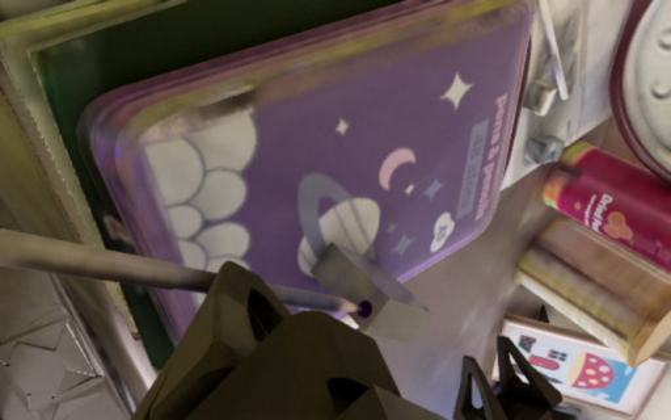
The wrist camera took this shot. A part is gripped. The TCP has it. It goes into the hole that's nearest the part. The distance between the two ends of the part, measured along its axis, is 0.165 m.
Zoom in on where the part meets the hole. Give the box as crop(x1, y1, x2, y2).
crop(240, 250, 380, 390)
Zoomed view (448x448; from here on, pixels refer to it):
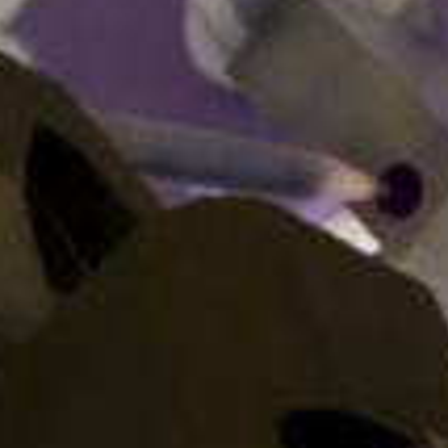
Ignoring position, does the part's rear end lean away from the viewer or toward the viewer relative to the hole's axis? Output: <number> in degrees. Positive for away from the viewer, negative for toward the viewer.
-7
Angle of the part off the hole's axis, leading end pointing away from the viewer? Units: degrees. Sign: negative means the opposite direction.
7
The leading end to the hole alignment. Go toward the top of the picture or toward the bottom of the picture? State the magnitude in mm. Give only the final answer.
0.4 mm up
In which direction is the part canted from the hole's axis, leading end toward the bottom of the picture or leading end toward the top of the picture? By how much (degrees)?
3° up
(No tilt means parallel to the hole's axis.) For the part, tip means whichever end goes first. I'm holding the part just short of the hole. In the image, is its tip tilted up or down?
Up
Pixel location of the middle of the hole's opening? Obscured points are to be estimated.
(398, 191)
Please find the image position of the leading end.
(388, 190)
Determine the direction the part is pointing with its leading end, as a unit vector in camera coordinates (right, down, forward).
[0.52, 0.25, 0.82]
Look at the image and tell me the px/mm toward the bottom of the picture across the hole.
6.6
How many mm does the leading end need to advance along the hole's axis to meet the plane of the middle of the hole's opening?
2.9 mm
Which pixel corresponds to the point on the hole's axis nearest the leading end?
(388, 188)
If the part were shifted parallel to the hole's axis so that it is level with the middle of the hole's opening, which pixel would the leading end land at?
(399, 194)
